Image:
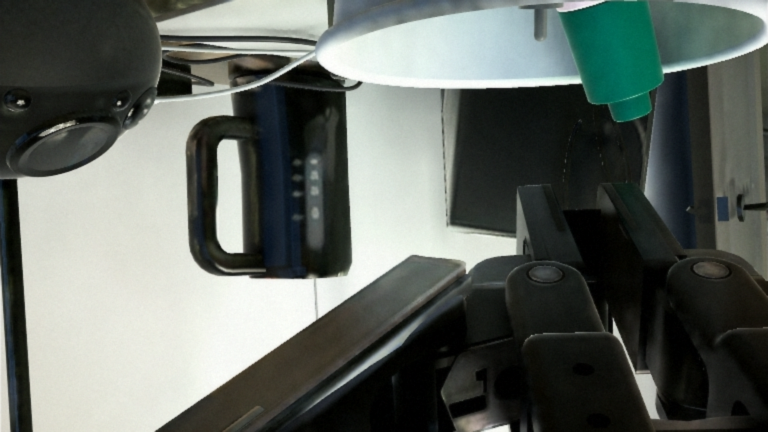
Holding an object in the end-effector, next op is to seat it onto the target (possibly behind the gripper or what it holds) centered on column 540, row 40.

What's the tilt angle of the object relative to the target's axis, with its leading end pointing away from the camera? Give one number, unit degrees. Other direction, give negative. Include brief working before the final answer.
If it were straight, the object would be seen about 91° from end-on
It's seen about 88° from end-on
Its rear end leans 91 - 88 = 3° towards the camera, so its leading end points away from the camera
Answer: +3
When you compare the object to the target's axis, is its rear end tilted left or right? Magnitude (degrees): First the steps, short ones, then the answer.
Leading end at (573, 210)
10 mm back along its center line: (575, 260)
If it were straight, that would be at (575, 259)
The difference has a component of 0.3 px left
At about 5.05 px/mm, that's 0.3 / 5.05 = 0.1 mm
Its rear end leans asin(0.1 / 10) = 1° that way, so its leading end points right
Answer: 1 degree left
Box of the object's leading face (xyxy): [542, 209, 604, 212]
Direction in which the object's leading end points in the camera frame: [-0.03, -1.00, 0.04]
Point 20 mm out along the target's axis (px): (545, 139)
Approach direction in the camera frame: [-0.05, -1.00, -0.01]
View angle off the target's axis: 79 degrees
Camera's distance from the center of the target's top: 17.2 cm
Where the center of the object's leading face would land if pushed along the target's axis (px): (565, 38)
